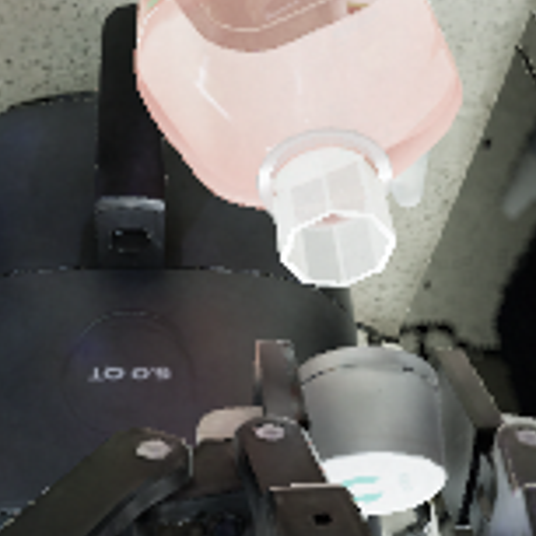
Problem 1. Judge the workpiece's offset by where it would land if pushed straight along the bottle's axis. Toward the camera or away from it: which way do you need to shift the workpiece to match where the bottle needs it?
Toward

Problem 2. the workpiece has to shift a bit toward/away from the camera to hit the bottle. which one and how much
toward, 7.0 mm

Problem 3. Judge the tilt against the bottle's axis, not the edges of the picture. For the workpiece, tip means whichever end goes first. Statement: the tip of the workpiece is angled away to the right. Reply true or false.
true

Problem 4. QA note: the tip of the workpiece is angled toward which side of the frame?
Right

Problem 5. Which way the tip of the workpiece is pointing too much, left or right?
It points too much to the right.
